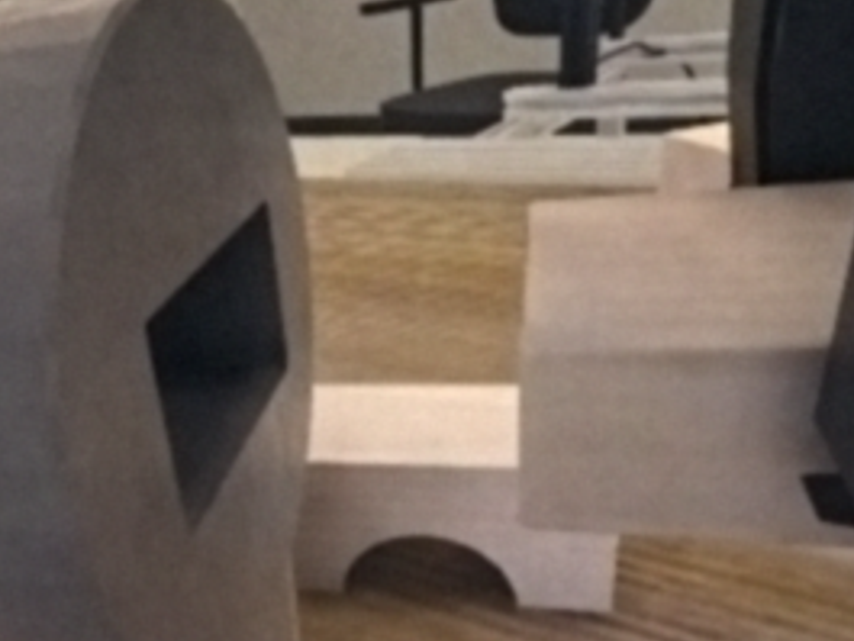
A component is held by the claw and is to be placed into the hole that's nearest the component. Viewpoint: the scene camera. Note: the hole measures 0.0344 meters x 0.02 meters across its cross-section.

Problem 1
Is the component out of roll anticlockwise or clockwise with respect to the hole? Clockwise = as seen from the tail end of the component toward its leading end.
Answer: Anticlockwise
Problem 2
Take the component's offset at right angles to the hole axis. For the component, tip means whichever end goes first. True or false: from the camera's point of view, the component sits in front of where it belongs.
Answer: True
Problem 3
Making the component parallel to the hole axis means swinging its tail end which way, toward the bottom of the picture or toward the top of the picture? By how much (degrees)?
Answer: 0 degrees
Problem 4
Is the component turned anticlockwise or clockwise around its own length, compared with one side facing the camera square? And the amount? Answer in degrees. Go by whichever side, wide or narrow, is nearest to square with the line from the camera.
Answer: Anticlockwise, 27 degrees
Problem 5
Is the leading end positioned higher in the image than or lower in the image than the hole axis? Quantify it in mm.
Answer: Higher, 0.1 mm
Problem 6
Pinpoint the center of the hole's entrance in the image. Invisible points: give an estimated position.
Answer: (232, 350)
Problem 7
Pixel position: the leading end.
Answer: (522, 347)
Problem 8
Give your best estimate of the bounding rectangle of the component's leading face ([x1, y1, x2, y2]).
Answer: [516, 199, 527, 533]
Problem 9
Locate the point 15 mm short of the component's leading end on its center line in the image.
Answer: (736, 344)
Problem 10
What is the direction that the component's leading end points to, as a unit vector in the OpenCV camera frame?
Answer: [-0.94, -0.02, 0.33]
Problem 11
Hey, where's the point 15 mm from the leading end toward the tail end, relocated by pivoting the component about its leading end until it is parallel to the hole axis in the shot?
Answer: (735, 345)
